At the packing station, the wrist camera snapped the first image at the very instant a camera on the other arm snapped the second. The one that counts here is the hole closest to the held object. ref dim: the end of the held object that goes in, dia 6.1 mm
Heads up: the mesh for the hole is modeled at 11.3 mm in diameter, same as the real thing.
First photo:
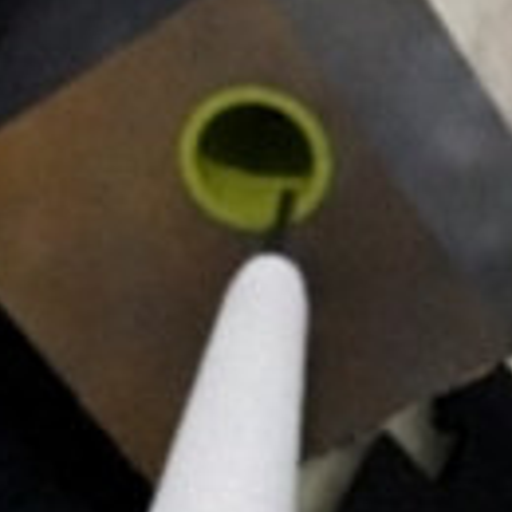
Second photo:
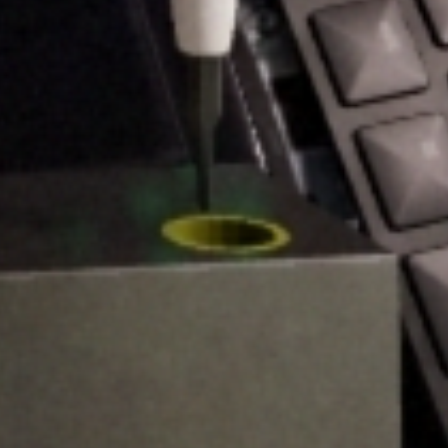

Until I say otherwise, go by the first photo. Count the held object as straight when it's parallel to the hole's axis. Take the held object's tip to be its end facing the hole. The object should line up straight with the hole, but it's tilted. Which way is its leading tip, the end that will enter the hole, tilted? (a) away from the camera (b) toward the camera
a
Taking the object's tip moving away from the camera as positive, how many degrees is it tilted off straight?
3°
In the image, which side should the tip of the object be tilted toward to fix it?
Right
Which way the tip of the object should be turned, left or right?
It should be turned to the right.
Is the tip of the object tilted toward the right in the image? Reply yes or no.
no
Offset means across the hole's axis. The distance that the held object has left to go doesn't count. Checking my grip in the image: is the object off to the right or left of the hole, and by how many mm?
Right, 3.8 mm
